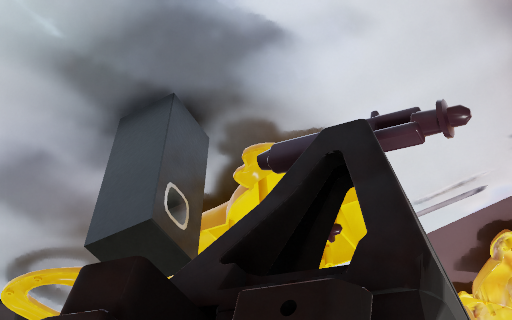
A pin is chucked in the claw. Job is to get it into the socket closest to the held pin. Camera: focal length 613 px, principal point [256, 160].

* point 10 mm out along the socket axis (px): [201, 195]
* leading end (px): [261, 162]
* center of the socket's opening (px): [177, 205]
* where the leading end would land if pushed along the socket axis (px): [169, 200]
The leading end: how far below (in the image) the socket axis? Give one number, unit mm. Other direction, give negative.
-2.5
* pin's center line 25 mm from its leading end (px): [331, 145]
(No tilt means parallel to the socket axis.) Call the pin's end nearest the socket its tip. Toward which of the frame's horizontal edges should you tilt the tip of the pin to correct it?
Toward the bottom edge
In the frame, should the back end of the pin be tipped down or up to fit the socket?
up
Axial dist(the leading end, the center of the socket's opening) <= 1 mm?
no
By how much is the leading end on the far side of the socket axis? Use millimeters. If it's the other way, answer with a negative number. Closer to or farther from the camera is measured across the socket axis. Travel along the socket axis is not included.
-3.5
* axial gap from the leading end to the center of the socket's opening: 35.5 mm
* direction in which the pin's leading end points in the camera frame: [-0.85, 0.20, 0.49]
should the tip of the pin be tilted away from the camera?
no
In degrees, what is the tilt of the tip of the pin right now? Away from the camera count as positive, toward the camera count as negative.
+11.0°
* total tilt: 13.7 degrees
